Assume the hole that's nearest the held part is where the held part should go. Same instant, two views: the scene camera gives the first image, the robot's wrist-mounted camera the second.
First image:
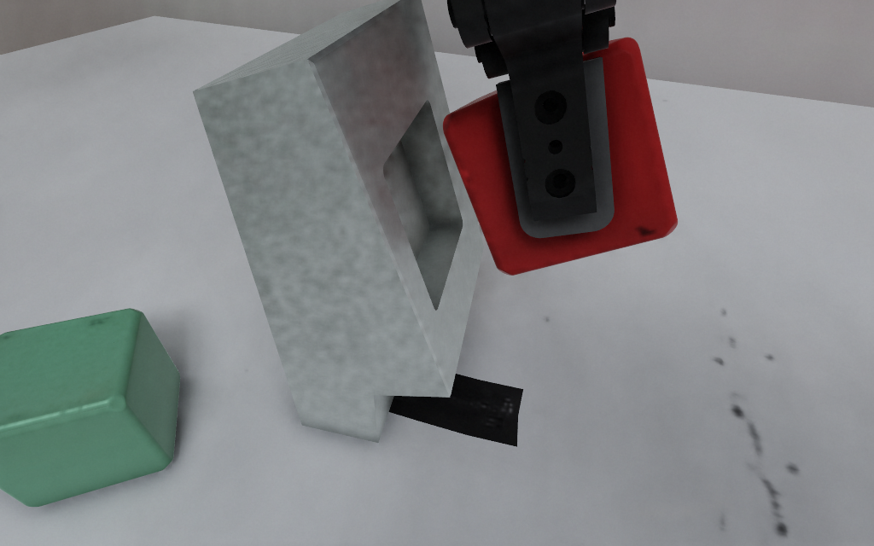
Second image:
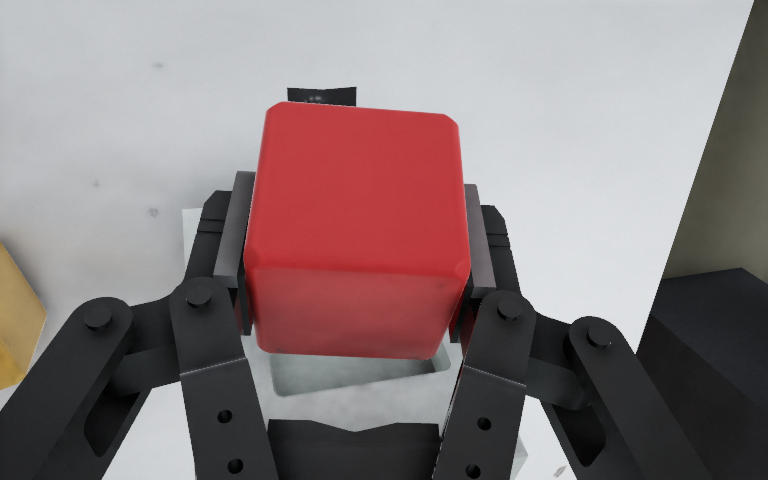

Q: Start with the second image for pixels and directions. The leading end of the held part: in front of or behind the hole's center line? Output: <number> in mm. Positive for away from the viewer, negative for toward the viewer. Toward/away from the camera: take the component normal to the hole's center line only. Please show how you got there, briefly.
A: The second image: leading end at (350, 282), hole at (348, 312)
The first image: leading end at (484, 182), hole at (432, 202)
Let g be the gap along the axis, d the offset away from the second image's camera, and s the offset to the right in the second image
s ≈ -0.5 mm
In the second image it looks 8.4 mm out along the axis: 0.63 g + 0.78 d = 8.4
In the first image it looks 17.4 mm out along the axis: 0.94 g + 0.07 d - 0.32 s = 17.4
Solving: g = 18.7 mm, d = -4.3 mm
So: -4.3
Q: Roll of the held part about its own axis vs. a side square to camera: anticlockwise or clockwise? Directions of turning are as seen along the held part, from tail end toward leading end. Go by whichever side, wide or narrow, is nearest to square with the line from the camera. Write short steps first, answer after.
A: Across its leading end, its midline runs from (266, 278) to (431, 287)
Square to the camera, that would run from (267, 273) to (431, 291)
So it's rolled about 4° anticlockwise
So: Anticlockwise
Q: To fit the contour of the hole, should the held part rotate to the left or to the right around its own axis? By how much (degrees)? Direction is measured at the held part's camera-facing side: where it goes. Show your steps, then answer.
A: Across its leading end, its midline runs from (266, 278) to (431, 287)
Matched to the hole, that would run from (267, 295) to (428, 270)
So it's rolled about 13° to the left
So: 13° right
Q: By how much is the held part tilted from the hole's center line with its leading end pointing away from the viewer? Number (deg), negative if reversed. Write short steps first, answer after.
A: If it were straight, the held part would be seen about 41° from end-on
It's seen about 30° from end-on
Its tail end leans 41 - 30 = 11° toward the viewer, so its leading end points away from the viewer
So: 11
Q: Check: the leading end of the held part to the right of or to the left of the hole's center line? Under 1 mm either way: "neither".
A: neither
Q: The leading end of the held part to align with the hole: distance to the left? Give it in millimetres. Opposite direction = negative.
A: -0.5
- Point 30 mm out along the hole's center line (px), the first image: (522, 190)
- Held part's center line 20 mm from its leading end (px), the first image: (546, 161)
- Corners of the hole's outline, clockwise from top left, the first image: (428, 97), (463, 223), (436, 313), (381, 168)
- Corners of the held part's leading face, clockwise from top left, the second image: (275, 211), (428, 221), (434, 363), (257, 355)
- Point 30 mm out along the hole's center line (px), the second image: (355, 245)
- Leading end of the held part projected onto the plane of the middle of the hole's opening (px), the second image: (345, 322)
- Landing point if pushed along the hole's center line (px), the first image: (430, 190)
